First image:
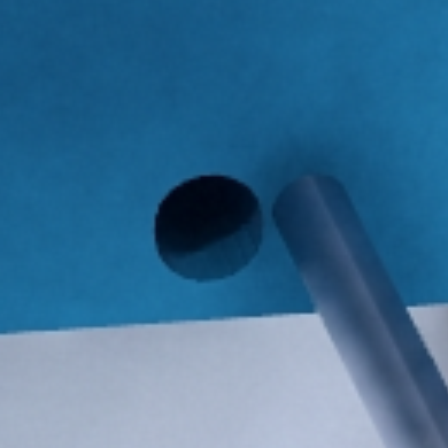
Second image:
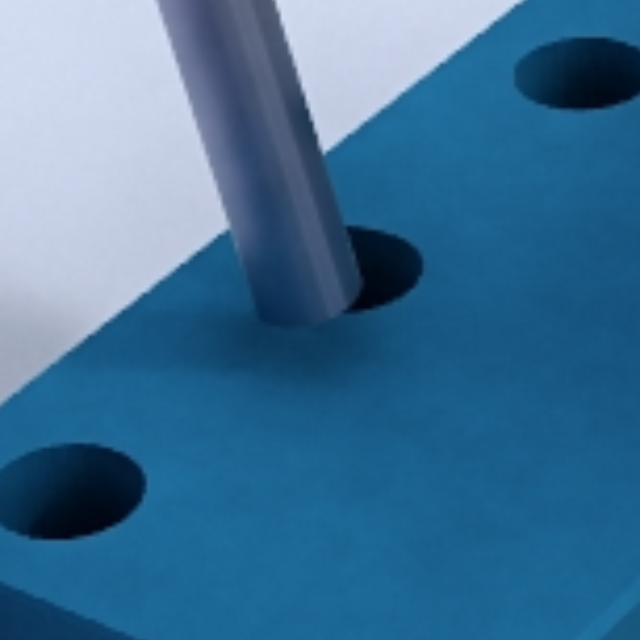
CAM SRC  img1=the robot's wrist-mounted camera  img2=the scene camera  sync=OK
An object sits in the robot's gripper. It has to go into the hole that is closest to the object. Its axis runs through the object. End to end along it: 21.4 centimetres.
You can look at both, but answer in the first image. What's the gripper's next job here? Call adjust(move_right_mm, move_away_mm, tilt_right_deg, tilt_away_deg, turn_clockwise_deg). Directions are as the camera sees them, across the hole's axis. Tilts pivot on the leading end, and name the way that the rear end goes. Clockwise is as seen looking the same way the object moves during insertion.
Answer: adjust(-7.8, 0.2, -1, -9, 0)
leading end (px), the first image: [309, 204]
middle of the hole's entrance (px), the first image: [209, 228]
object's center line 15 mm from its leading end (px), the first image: [370, 321]
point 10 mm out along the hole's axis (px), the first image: [236, 291]
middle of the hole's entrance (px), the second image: [341, 268]
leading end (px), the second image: [309, 299]
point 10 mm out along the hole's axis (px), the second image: [328, 116]
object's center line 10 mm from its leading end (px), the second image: [267, 145]
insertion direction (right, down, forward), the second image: [0.08, 0.89, 0.44]
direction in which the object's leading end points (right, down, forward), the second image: [0.23, 0.88, 0.42]
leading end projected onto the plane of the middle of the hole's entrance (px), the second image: [314, 346]
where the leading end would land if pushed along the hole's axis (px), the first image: [300, 185]
